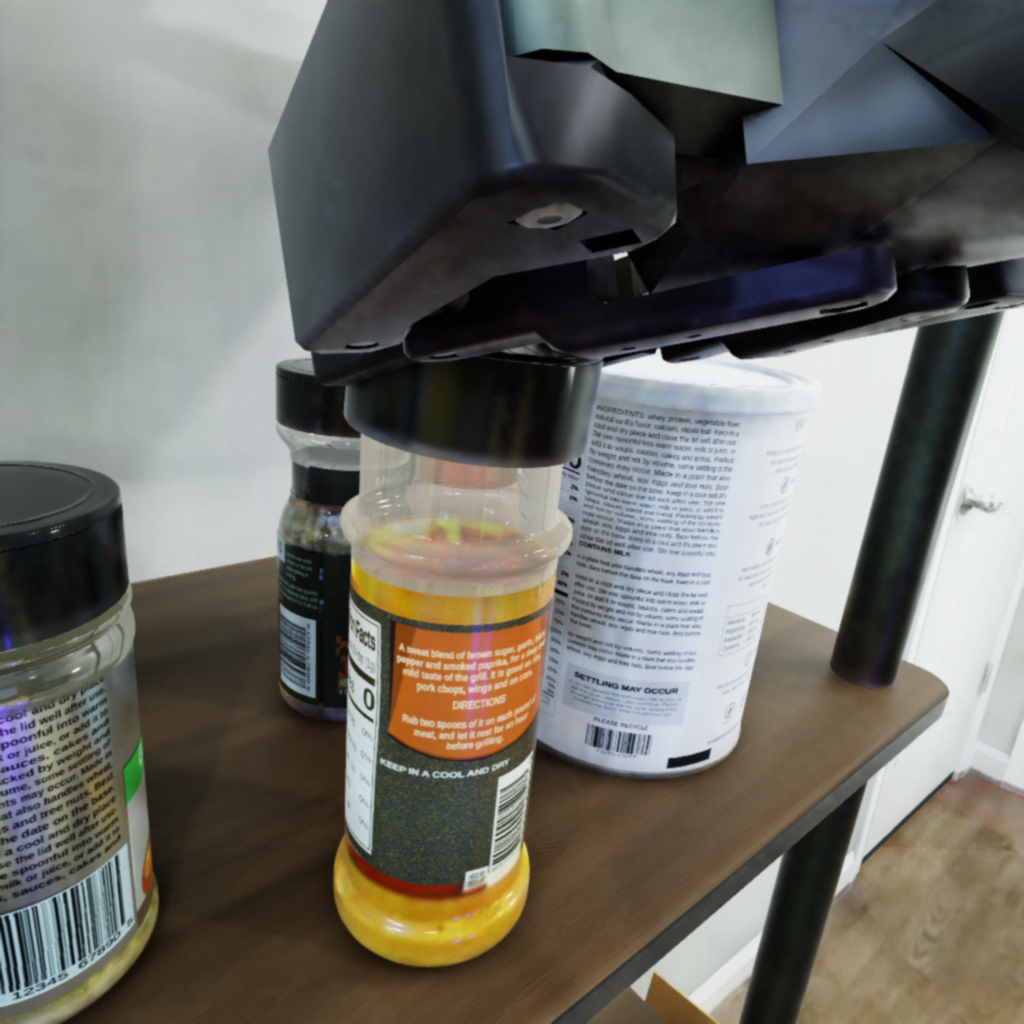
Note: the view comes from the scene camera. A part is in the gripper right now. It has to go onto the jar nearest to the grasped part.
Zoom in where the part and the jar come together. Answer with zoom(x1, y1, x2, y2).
zoom(230, 190, 680, 640)
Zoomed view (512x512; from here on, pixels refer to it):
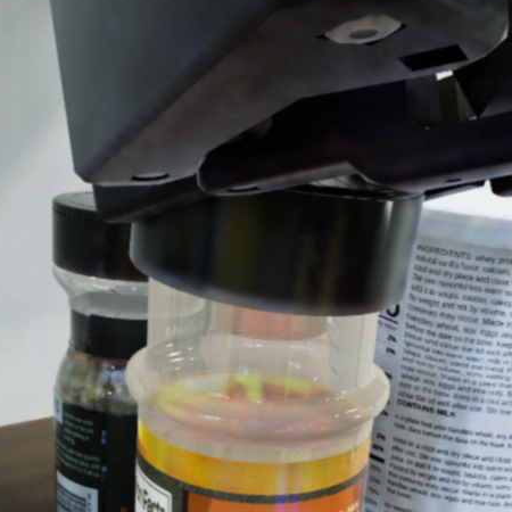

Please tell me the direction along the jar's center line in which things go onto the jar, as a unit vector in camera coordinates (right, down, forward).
[-0.09, 0.94, 0.32]

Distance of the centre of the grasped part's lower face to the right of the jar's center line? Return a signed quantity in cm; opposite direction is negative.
0.0

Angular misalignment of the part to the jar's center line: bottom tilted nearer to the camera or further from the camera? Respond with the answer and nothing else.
Further

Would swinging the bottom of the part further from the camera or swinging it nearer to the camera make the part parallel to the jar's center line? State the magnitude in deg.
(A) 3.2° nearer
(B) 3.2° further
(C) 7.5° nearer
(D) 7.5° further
A

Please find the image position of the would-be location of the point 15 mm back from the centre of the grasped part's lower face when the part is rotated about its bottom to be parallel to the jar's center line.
(274, 194)

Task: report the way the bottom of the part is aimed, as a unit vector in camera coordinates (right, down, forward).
[-0.16, 0.92, 0.36]

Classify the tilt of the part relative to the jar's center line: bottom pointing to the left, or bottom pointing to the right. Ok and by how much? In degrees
Left, 4.0°

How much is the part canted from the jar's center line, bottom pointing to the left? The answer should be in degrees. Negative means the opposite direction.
4.0

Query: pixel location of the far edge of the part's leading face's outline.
(272, 238)

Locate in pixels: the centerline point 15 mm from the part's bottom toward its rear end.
(280, 195)

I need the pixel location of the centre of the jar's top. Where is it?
(260, 360)

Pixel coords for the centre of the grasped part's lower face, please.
(269, 269)

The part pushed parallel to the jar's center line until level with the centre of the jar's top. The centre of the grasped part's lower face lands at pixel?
(262, 361)
